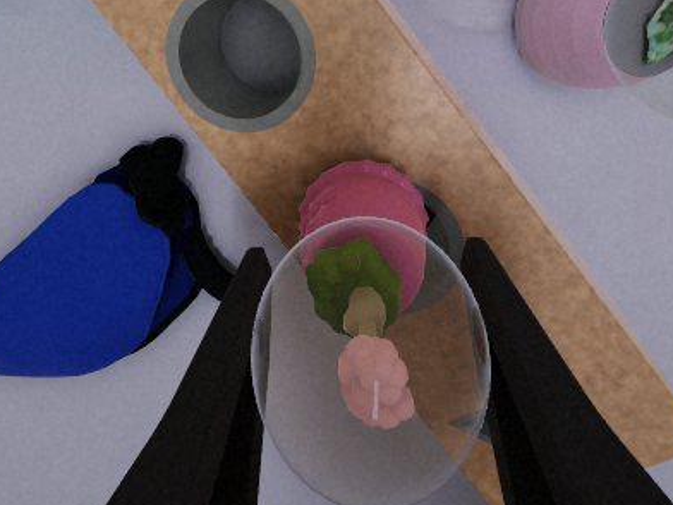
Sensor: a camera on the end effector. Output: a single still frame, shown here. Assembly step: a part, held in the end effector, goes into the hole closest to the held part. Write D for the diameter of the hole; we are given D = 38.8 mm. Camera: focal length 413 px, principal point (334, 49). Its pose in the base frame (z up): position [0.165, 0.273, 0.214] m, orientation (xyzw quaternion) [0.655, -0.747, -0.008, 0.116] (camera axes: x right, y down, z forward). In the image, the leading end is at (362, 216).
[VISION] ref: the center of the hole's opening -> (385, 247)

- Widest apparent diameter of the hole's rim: 127 px
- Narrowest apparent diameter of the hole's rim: 110 px
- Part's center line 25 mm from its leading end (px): (365, 275)
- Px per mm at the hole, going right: 3.3
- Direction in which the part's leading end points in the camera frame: [0.04, -0.17, 0.99]
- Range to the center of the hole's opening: 14.3 cm
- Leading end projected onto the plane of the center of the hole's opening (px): (364, 209)

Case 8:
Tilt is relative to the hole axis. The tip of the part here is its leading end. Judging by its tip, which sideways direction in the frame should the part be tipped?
Right

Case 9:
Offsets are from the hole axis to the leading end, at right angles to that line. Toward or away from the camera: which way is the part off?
Toward the camera

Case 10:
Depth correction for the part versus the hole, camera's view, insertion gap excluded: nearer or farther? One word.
farther

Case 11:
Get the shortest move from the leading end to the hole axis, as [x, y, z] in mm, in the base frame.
[-13.0, -5.0, 2.0]

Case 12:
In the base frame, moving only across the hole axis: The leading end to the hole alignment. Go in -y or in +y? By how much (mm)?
5 mm -y

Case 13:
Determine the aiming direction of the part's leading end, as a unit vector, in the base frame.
[-0.02, -0.20, -0.98]

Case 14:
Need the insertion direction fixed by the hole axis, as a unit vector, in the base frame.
[-0.02, -0.31, -0.95]

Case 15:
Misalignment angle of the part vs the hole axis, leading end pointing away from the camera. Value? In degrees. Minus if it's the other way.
1
